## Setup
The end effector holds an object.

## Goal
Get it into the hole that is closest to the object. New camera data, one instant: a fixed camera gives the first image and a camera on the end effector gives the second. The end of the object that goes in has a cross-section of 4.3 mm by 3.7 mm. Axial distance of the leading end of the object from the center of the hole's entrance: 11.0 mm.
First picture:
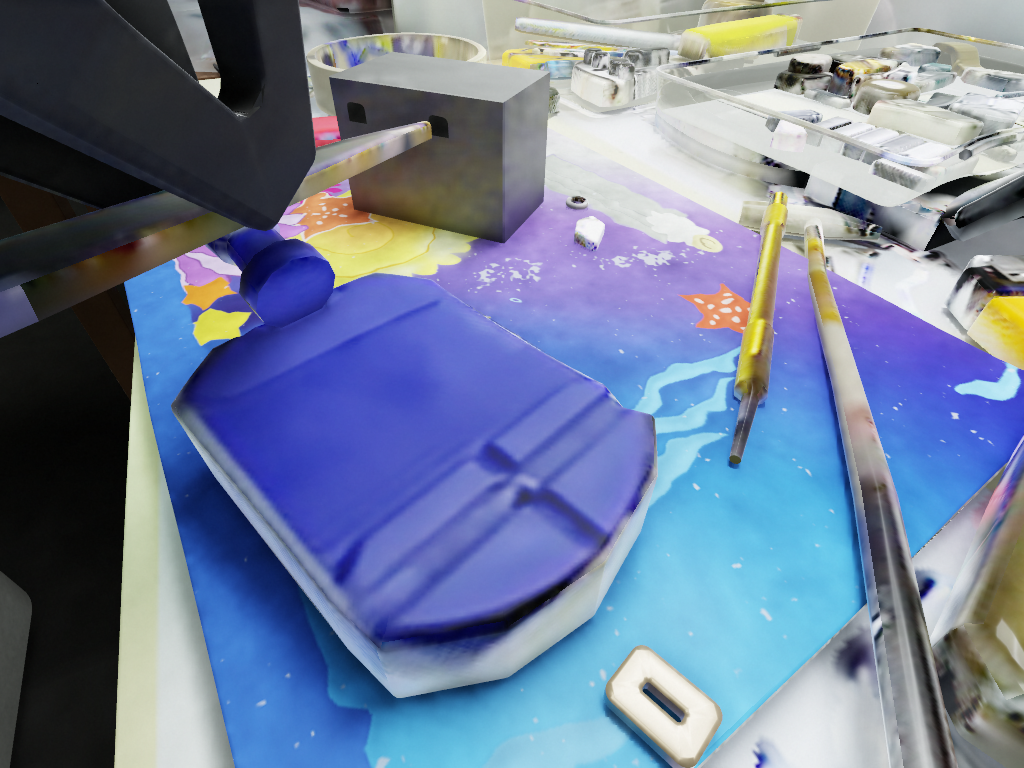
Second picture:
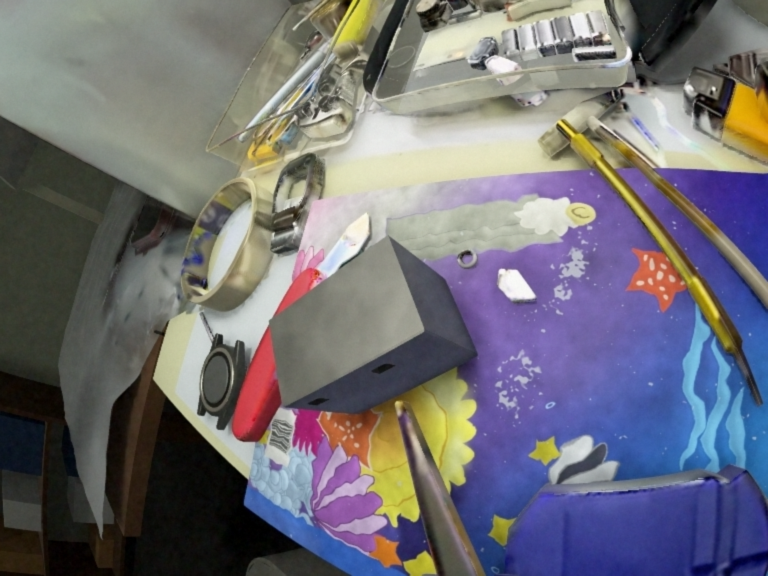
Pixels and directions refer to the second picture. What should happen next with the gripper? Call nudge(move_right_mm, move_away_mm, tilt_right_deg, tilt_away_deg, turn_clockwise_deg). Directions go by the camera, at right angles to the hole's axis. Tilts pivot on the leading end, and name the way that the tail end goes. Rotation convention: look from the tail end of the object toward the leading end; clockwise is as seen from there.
nudge(-1.8, 4.6, -1, 11, 2)

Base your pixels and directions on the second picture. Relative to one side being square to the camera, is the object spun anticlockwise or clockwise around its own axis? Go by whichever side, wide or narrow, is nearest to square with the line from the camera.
Anticlockwise

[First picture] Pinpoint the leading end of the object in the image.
(428, 128)

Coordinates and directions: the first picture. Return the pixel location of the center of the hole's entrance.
(438, 126)

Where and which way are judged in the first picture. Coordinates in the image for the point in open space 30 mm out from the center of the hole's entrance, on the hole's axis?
(367, 169)

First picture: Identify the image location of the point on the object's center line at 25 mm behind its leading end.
(372, 148)

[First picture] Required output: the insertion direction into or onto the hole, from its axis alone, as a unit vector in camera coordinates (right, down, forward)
[0.40, -0.61, 0.68]

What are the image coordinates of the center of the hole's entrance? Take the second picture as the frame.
(382, 368)

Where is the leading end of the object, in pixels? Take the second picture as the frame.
(400, 401)

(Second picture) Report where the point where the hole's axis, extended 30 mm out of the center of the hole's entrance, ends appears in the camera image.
(417, 479)

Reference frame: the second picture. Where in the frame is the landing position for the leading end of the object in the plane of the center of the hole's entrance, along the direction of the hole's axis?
(387, 360)

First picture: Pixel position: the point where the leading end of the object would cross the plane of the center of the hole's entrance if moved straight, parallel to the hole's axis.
(451, 114)
